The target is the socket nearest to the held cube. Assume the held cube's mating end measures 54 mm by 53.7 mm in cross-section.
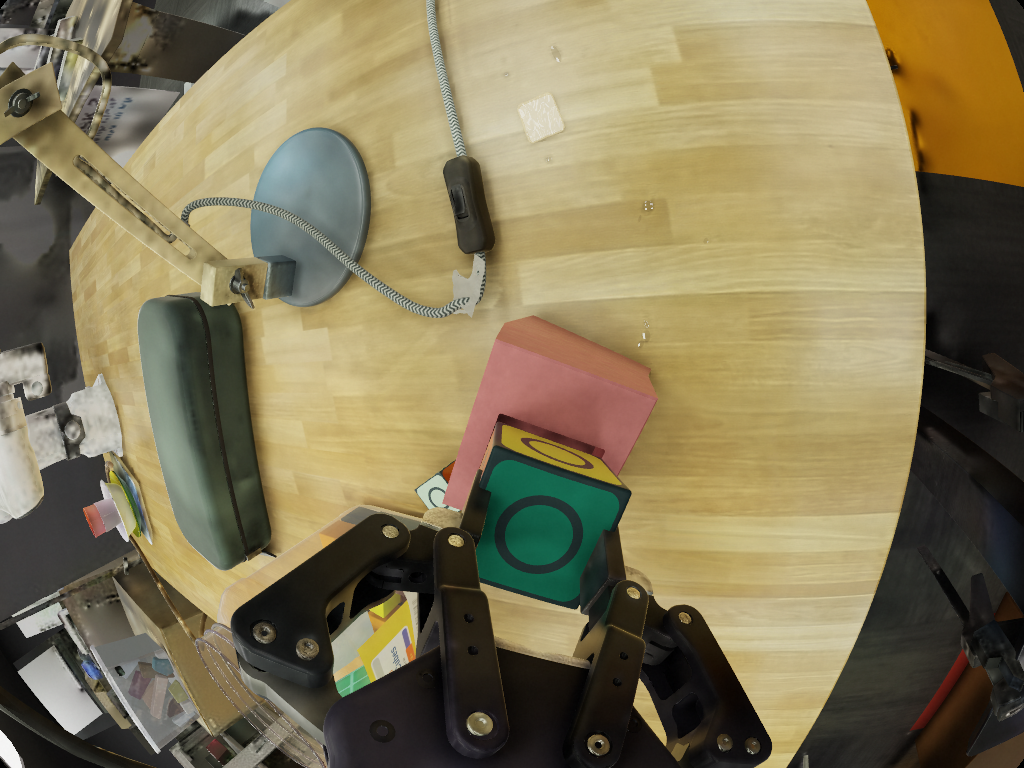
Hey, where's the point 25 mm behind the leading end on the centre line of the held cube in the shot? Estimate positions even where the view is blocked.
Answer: (534, 508)

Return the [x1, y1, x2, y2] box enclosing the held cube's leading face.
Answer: [460, 420, 602, 553]

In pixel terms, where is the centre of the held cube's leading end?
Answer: (531, 490)

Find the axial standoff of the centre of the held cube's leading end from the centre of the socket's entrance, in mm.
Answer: 13

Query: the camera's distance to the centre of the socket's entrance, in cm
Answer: 22.3 cm

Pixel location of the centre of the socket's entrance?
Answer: (534, 476)

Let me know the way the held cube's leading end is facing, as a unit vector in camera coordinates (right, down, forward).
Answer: [-0.01, -0.06, 1.00]

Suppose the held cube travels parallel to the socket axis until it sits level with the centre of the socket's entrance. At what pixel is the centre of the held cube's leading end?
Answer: (533, 475)

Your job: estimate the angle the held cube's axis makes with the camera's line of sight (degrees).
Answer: 18

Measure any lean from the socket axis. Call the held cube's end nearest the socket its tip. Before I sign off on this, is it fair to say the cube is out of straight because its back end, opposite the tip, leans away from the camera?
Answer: No

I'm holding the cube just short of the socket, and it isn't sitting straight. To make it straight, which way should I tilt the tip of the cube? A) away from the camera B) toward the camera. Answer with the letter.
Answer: B
